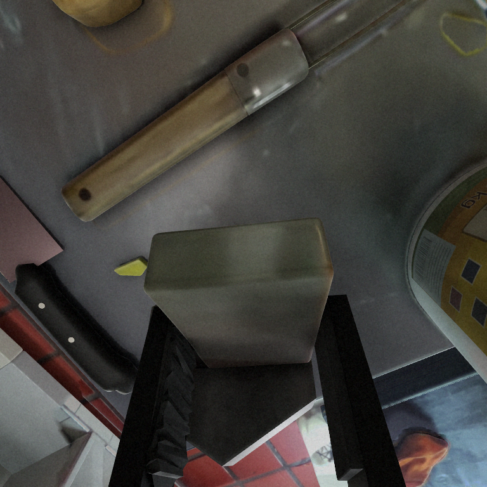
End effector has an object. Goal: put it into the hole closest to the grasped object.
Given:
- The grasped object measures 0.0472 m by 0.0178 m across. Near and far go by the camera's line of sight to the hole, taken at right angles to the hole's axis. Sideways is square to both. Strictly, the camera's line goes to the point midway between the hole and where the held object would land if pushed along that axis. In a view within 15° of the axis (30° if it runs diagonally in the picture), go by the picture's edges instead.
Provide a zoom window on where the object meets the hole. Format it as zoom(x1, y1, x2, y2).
zoom(150, 180, 440, 470)
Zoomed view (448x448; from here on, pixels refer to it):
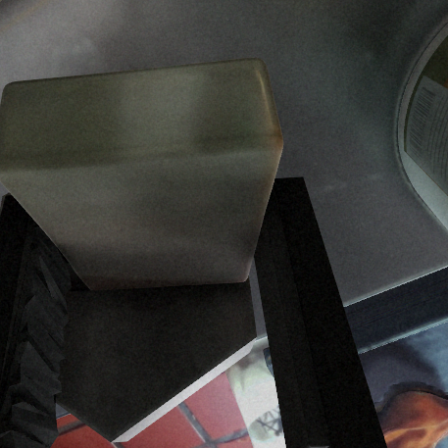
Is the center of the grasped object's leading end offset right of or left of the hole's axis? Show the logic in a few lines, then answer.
Leading end at [164, 257], hole at [114, 258]
Gap along the axis ≈ 0.9 mm
Pushed straight in, it lands at [165, 258]
Its miss has a component of 46.7 px right
Scale that way ≈ 3.29 px/mm
Offset = 46.7 / 3.29 = 14.2 mm
Final answer: Right
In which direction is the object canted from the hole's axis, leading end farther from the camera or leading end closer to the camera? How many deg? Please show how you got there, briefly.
If it were straight, the object would be seen about 17° from end-on
It's seen about 16° from end-on
Its tail end leans 17 - 16 = 1° closer to the camera, so its leading end points farther from the camera
Final answer: Farther, 1 degree
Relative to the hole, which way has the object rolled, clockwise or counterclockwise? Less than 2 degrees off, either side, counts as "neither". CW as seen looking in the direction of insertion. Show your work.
Across its leading end, its midline runs from [89, 261] to [241, 252]
Matched to the hole, that would run from [89, 260] to [241, 253]
So it's rolled about 1° counterclockwise
Final answer: neither
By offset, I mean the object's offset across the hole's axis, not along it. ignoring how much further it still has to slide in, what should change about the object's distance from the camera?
make it farther
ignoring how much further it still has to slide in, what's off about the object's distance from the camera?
it's too close
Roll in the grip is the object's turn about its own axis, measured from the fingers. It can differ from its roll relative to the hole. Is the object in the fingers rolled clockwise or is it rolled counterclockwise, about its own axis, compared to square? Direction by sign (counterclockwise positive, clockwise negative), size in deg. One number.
0
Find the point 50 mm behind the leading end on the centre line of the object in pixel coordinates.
[148, 190]
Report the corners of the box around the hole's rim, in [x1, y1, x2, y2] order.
[35, 224, 195, 292]
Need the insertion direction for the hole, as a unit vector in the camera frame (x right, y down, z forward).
[0.11, 0.58, 0.81]
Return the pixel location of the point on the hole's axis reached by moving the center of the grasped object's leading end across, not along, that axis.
[114, 257]
